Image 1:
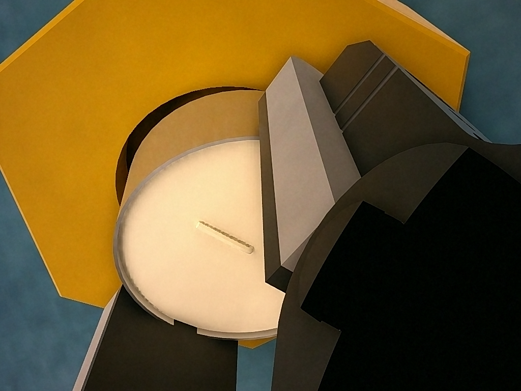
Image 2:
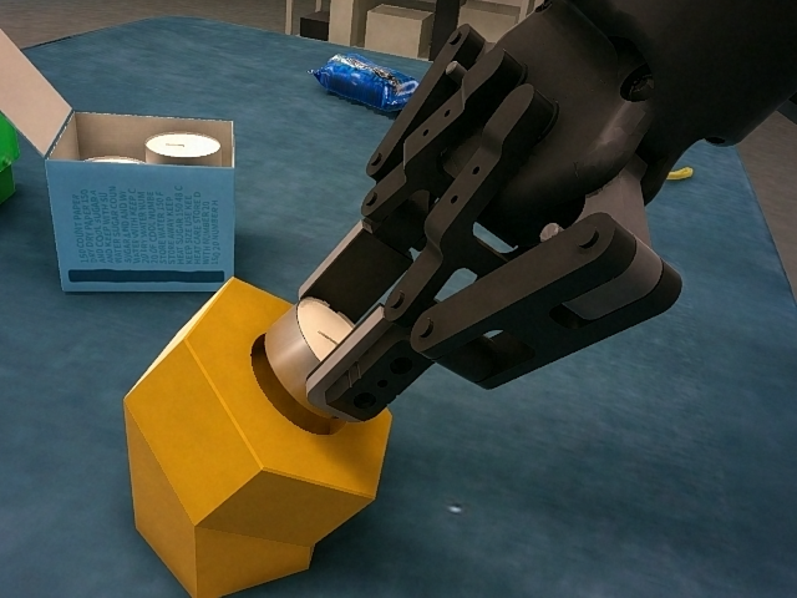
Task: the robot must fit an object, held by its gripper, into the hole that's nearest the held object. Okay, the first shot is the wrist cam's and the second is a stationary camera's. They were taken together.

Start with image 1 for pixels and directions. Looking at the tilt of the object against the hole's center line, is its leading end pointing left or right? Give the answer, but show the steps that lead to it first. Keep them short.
Leading end at (243,195)
10 mm back along its center line: (248,232)
If it were straight, that would be at (243,232)
The difference has a component of 4.5 px right
At about 6.59 px/mm, that's 4.5 / 6.59 = 0.7 mm
Its tail end leans asin(0.7 / 10) = 4° that way, so its leading end points left
Answer: left
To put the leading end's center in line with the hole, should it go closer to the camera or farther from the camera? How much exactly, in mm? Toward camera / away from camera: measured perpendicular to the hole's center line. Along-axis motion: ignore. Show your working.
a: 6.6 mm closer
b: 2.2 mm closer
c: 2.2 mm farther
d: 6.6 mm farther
Image 1: leading end at (243,195), hole at (231,195)
Image 2: leading end at (308,370), hole at (301,381)
Let g be the gap along the axis, d the offset away from image 1's camera, and s the offset to the right in image 1
s ≈ 2.0 mm
In image 1 it looks -0.1 mm out along the axis: 0.57 g + 0.82 d - 0.02 s = -0.1
In image 2 it looks 4.0 mm out along the axis: 0.84 g - 0.2 d + 0.5 s = 4.0
Solving: g = 3.0 mm, d = -2.2 mm
Answer: c
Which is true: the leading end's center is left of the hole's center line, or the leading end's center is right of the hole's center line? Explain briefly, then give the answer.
Leading end at (243,195), hole at (231,195)
Gap along the axis ≈ 3.1 mm
Pushed straight in, it lands at (243,185)
Its miss has a component of 11.1 px right
Scale that way ≈ 5.65 px/mm
Offset = 11.1 / 5.65 = 2.0 mm
Answer: right
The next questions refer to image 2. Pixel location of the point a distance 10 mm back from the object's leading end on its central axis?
(329,352)
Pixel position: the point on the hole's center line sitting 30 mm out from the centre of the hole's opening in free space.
(363,327)
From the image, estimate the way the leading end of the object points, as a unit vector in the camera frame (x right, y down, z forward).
[-0.73, 0.60, 0.33]
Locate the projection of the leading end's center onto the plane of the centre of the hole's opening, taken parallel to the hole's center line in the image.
(302,375)
